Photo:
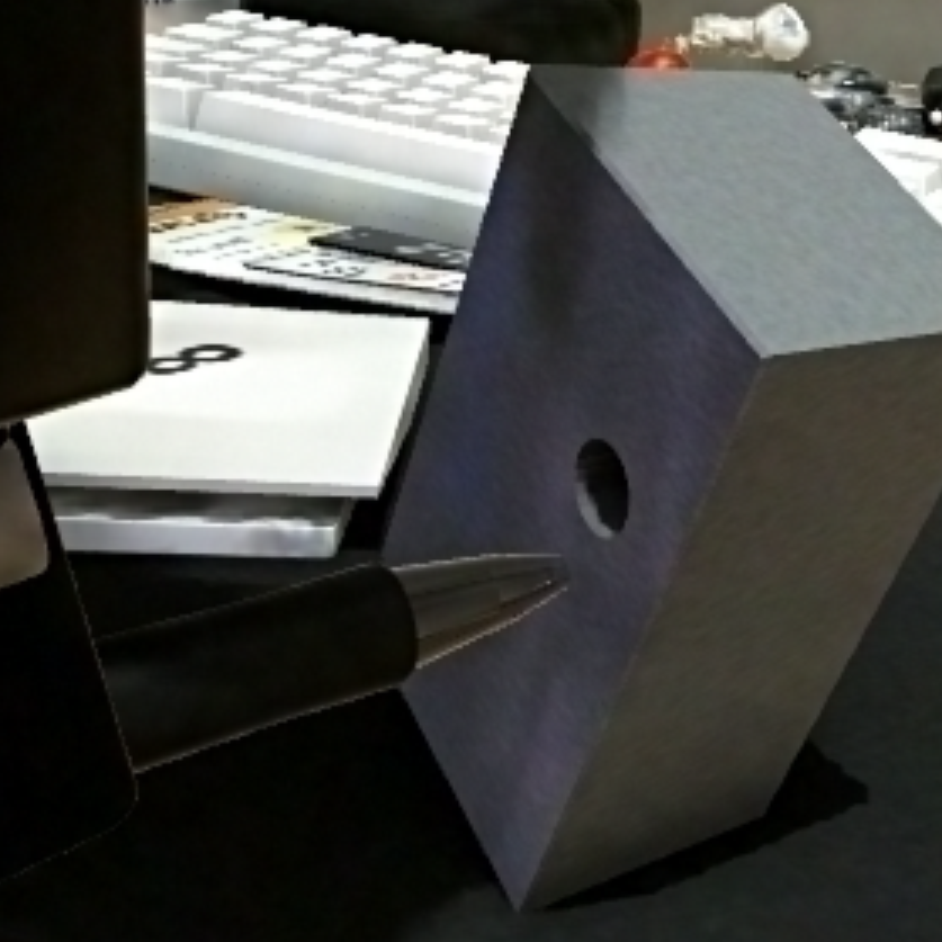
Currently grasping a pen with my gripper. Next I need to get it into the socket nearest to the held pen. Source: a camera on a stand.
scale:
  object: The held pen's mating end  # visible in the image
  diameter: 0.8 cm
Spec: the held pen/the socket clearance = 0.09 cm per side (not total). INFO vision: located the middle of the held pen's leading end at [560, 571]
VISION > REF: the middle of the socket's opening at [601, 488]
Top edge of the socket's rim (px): [591, 438]
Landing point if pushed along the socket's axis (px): [576, 567]
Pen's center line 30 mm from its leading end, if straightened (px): [245, 645]
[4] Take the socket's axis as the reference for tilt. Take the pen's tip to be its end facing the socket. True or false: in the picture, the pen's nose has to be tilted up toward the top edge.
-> False
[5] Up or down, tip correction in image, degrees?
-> Down 3.1°
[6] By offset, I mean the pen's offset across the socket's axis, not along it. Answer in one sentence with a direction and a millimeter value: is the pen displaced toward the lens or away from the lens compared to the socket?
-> It is displaced 7.3 mm away from the lens.
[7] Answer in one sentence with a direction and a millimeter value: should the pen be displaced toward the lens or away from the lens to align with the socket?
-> It should be displaced 7.3 mm toward the lens.
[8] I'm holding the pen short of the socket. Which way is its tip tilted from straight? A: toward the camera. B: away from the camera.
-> A
